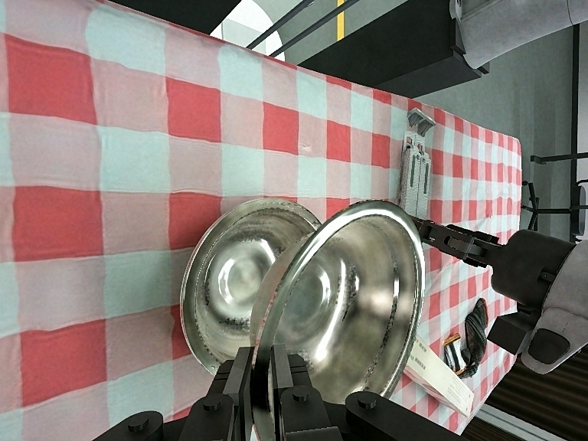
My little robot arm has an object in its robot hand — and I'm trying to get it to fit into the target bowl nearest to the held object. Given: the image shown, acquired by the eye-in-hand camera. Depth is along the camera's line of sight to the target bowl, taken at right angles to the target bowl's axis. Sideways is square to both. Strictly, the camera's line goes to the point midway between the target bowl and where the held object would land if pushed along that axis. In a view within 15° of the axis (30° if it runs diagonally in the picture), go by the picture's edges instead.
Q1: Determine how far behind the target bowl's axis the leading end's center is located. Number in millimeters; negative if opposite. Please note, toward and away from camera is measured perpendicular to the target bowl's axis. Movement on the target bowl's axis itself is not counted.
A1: -6.6

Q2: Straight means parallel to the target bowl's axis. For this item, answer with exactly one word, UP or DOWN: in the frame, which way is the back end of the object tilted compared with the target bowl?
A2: DOWN

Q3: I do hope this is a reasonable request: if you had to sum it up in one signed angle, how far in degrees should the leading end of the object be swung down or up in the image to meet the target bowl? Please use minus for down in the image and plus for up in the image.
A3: -6°

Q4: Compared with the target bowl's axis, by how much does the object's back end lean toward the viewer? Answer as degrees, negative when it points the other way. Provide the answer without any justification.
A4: -5

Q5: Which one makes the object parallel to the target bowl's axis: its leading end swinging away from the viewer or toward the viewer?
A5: Away

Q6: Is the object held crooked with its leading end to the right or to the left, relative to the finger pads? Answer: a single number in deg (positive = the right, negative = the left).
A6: -36

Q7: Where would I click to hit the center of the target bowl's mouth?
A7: (274, 290)

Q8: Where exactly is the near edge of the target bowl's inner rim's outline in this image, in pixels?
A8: (201, 265)

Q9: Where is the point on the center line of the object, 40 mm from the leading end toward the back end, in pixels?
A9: (356, 328)

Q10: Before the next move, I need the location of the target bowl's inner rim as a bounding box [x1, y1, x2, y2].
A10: [194, 208, 330, 375]

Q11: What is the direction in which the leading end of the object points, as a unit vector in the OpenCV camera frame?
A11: [-0.66, -0.15, 0.73]

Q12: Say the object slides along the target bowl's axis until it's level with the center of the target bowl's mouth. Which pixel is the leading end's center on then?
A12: (267, 288)

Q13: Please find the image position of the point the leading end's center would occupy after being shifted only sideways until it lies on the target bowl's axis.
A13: (311, 302)

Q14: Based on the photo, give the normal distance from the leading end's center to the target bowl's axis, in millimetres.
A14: 6.6 mm
